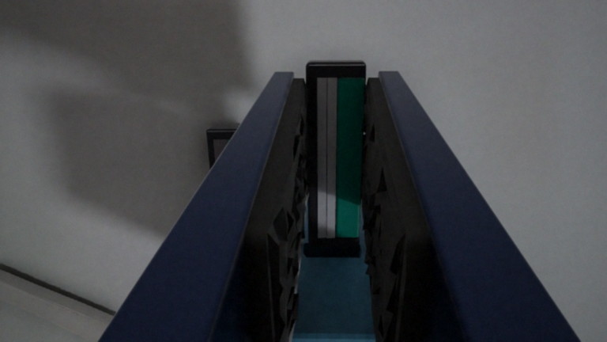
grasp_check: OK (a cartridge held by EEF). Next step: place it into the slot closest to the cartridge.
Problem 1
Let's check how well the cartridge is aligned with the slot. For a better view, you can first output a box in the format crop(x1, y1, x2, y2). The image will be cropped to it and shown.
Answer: crop(160, 20, 430, 290)
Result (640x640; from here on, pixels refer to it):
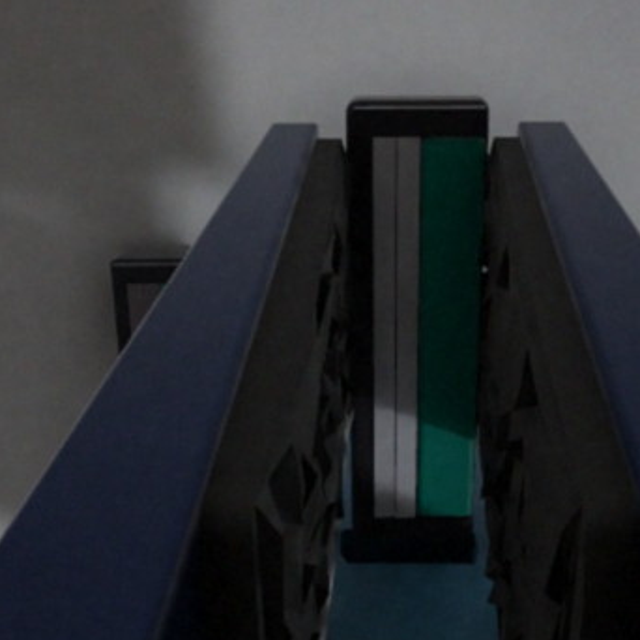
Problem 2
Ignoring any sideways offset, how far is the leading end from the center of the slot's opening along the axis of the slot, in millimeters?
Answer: 0.3 mm
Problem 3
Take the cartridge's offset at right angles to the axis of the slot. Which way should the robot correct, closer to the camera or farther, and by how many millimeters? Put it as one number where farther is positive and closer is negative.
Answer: -2.3 mm
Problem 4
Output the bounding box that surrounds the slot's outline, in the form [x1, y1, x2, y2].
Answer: [338, 528, 477, 564]
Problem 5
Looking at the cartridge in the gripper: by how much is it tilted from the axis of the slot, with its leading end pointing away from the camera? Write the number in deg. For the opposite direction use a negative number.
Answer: 2.3
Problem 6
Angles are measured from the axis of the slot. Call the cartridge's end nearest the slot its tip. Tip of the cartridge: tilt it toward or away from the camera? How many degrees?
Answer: Toward, 2.3°
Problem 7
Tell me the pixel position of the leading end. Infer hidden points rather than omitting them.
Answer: (412, 530)
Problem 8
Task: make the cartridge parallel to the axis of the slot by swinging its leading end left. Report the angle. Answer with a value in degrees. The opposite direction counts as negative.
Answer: 0.5
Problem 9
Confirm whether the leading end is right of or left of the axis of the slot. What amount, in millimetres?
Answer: right, 0.3 mm
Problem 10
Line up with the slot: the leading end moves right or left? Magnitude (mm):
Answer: left, 0.3 mm
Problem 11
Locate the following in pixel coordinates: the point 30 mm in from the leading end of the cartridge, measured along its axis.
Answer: (416, 206)
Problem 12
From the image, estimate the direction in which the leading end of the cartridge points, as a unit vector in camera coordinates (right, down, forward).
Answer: [0.02, 0.92, 0.38]
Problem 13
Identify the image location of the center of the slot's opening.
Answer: (408, 545)
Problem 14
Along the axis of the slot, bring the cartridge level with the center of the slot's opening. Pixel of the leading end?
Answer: (412, 533)
